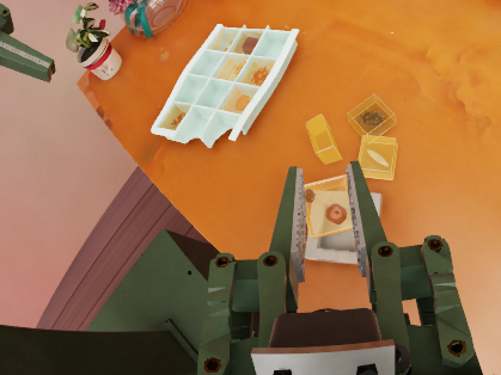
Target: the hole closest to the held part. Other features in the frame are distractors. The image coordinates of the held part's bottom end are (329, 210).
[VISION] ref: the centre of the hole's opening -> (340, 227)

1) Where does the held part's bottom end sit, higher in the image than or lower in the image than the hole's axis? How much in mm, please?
4 mm higher

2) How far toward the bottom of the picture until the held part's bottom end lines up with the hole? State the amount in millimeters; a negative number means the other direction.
4

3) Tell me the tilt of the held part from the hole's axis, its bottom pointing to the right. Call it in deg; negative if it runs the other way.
-9

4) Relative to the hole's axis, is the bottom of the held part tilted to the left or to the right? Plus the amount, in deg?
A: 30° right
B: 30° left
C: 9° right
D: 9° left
D

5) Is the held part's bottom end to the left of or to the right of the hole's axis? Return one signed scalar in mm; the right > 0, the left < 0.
-1

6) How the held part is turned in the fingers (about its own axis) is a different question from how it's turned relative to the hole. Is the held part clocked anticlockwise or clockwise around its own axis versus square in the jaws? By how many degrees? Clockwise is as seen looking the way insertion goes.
9° anticlockwise

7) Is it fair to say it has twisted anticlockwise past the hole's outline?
Yes

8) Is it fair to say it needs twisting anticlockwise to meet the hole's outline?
No

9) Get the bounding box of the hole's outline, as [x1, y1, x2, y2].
[316, 203, 364, 252]

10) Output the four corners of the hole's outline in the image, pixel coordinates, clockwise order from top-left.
(322, 203), (364, 206), (360, 252), (316, 248)

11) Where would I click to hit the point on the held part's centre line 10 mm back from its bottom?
(329, 207)

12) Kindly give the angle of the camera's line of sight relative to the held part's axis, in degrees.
12

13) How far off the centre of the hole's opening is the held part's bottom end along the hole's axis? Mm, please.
Unclear from nearly end-on: probably 16 to 42 mm. A side view would settle it.

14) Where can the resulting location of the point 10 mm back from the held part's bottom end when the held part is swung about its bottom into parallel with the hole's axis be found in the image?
(326, 206)

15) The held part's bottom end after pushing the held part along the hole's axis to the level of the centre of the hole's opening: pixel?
(340, 222)
